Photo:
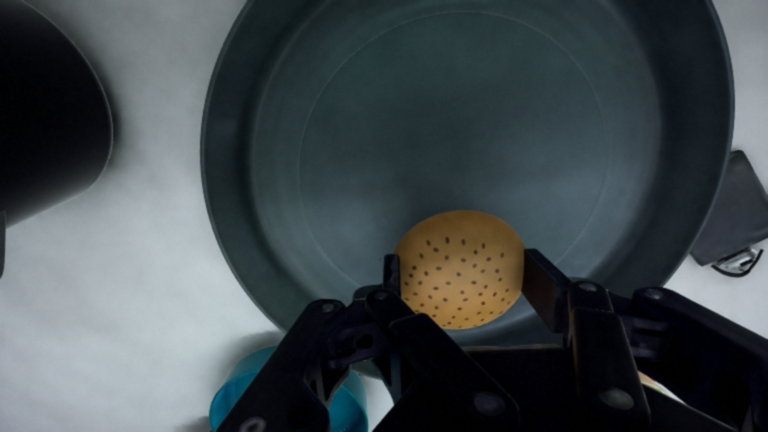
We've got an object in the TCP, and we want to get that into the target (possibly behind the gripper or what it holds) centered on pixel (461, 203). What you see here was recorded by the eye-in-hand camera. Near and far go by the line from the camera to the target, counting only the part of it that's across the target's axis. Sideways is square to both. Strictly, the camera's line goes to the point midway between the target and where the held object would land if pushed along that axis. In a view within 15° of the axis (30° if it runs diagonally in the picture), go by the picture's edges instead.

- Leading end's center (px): [456, 266]
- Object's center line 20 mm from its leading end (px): [465, 291]
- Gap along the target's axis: 5.4 mm
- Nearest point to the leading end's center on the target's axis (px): [464, 207]
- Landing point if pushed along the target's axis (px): [454, 260]

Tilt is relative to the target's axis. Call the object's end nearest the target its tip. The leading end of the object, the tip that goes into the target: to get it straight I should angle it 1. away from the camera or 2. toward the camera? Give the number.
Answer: 1

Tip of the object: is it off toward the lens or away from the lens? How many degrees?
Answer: Toward the lens, 4°

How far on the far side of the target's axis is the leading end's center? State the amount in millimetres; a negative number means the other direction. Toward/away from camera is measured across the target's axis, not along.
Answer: 28.2

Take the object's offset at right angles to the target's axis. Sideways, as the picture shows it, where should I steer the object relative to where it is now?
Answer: Further right

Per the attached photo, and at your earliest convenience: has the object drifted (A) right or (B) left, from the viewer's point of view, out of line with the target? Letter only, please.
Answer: B
